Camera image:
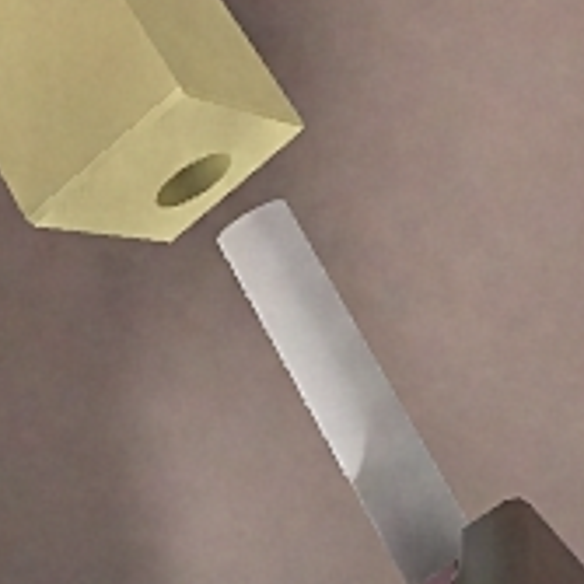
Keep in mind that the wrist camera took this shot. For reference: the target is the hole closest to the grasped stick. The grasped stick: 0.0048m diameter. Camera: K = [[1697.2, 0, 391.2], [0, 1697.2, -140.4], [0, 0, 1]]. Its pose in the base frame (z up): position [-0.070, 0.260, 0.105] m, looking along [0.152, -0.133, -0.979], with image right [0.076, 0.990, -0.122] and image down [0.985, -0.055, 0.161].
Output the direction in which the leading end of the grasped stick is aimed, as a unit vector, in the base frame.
[-0.76, -0.51, -0.41]

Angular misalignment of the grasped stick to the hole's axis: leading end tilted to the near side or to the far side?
near side

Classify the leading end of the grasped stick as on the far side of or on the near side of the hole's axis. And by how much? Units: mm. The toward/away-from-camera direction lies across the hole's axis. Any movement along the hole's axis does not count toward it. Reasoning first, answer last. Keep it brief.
Leading end at [251, 221], hole at [194, 180]
Gap along the axis ≈ 6.1 mm
Pushed straight in, it lands at [202, 143]
Its miss has a component of 26.2 px to the near side
Scale that way ≈ 5.69 px/mm
Offset = 26.2 / 5.69 = 4.6 mm
So: near side, 4.6 mm

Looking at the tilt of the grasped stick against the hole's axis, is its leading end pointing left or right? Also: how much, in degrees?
right, 3 degrees

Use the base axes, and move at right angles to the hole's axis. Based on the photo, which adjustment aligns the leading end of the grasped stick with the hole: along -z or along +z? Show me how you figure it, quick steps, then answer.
Move right ≈ -1.7 mm, along [-0.42, 0.83, -0.37]
Move to the far side ≈ 4.6 mm, along [0.60, -0.05, -0.80]
z: -1.7 × -0.37 + 4.6 × -0.8 = -3.1 mm
So: -z

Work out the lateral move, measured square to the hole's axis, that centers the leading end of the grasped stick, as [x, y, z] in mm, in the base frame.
[3.5, -1.6, -3.0]

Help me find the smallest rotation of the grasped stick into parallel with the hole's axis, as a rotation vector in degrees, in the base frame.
[1, -5, 4]
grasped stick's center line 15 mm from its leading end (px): [373, 439]
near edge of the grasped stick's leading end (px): [246, 213]
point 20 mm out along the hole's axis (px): [356, 442]
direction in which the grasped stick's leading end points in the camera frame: [-0.51, -0.78, 0.36]
